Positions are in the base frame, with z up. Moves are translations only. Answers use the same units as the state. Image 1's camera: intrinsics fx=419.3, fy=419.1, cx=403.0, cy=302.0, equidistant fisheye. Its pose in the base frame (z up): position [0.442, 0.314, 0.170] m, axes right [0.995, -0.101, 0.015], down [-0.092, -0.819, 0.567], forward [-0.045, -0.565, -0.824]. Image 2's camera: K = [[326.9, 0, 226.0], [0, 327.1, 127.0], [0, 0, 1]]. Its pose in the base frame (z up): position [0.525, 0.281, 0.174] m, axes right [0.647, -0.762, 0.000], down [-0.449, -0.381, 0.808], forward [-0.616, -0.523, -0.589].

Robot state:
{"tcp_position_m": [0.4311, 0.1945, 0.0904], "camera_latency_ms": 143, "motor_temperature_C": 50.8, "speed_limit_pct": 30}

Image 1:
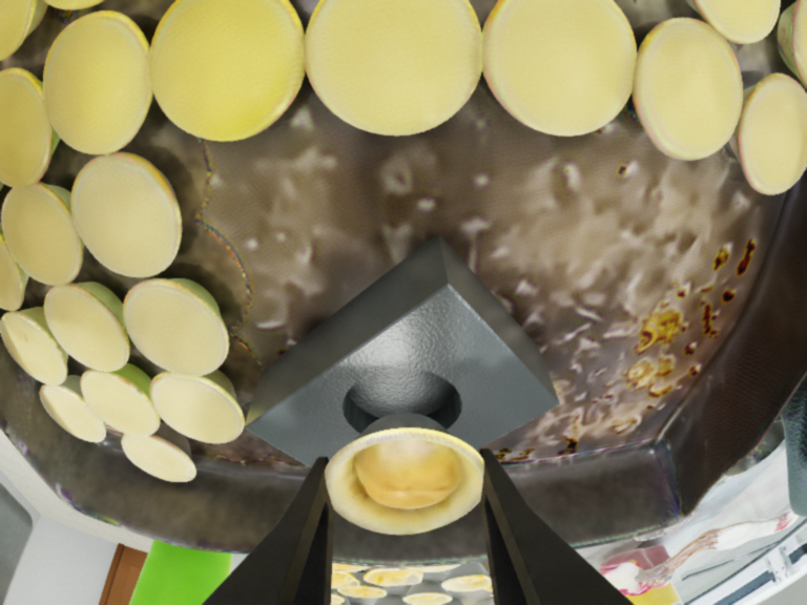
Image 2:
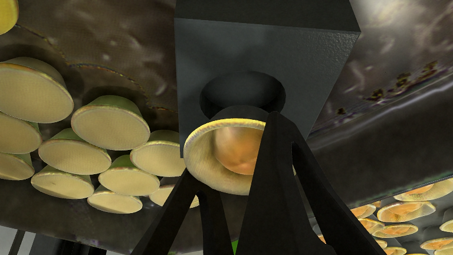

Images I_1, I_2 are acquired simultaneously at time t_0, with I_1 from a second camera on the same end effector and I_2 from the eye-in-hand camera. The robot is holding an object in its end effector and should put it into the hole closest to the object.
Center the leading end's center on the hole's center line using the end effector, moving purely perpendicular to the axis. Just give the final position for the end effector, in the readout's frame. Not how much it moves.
[0.4305, 0.1943, 0.0904]
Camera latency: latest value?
143 ms
